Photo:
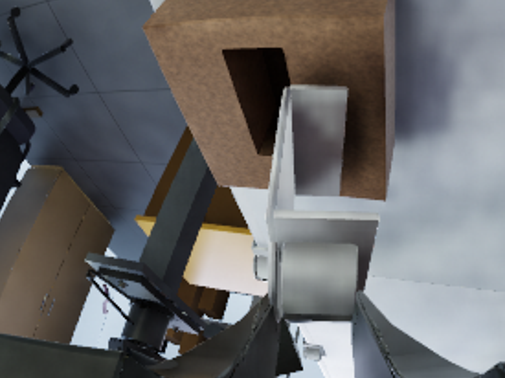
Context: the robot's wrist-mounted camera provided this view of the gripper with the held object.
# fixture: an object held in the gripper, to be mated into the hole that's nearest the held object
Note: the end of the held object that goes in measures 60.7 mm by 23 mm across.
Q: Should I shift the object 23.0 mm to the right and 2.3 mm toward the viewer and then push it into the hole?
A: Not yet. That move goes the wrong way. Swing the object's back end 8.4° to the left and 7.9° away from the viewer, pivoting on its leading end. Roll it 7.5° anticlockwise, as seen from its back end. Move the object 23.0 mm to the left and 2.3 mm toward the viewer. Then guide it straight in.
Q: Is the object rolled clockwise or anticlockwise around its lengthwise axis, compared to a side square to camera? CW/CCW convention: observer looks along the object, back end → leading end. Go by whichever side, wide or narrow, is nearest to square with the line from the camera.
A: Anticlockwise
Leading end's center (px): (314, 144)
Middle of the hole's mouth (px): (268, 108)
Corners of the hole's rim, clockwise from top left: (220, 49), (282, 47), (307, 158), (257, 155)
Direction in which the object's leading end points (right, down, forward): [-0.01, -0.83, 0.56]
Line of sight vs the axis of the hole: 47.7°
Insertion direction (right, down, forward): [0.17, -0.86, 0.48]
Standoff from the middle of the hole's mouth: 8.3 mm
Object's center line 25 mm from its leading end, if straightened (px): (300, 193)
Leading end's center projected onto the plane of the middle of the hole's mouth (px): (319, 129)
